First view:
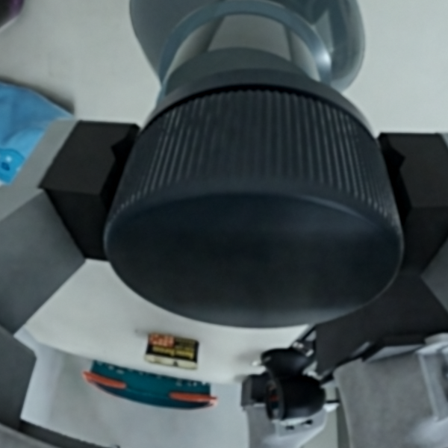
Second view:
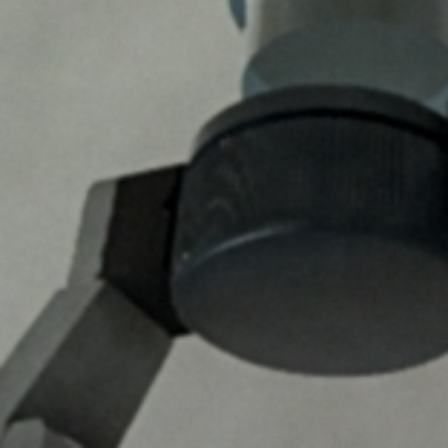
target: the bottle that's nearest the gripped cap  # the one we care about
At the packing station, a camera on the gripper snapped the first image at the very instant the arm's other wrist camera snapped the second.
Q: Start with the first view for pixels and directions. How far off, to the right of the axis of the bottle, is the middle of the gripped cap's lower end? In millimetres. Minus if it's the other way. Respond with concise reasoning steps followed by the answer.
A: Leading end at (256, 176), bottle at (240, 128)
Gap along the axis ≈ 12.4 mm
Pushed straight on, it lands at (258, 128)
Its miss has a component of 18.1 px to the right
Scale that way ≈ 5.41 px/mm
Offset = 18.1 / 5.41 = 3.3 mm
=> 3.3

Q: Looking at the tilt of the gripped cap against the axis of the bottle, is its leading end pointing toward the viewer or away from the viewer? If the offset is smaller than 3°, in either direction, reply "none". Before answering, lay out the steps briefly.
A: Leading end at (256, 176)
10 mm back along its center line: (254, 228)
If it were straight, that would be at (254, 226)
The difference has a component of 1.7 px away from the viewer
At about 4.26 px/mm, that's 1.7 / 4.26 = 0.4 mm
Its tail end leans asin(0.4 / 10) = 2° that way, so its leading end points toward the viewer
=> none

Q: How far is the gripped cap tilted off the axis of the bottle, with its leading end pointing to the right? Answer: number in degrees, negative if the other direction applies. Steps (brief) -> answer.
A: Leading end at (256, 176)
10 mm back along its center line: (254, 228)
If it were straight, that would be at (254, 226)
The difference has a component of 0.2 px to the left
At about 7.19 px/mm, that's 0.2 / 7.19 = 0.0 mm
Its tail end leans asin(0.0 / 10) = 0° that way
=> 0

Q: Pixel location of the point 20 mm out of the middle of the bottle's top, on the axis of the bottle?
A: (231, 212)

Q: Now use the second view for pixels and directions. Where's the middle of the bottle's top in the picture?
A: (356, 93)

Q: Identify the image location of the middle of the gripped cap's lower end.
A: (332, 175)

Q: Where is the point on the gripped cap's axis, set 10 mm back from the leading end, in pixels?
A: (330, 243)

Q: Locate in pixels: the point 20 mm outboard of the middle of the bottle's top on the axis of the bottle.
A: (355, 223)

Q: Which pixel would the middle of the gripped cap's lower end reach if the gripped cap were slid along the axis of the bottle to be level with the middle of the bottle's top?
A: (334, 98)
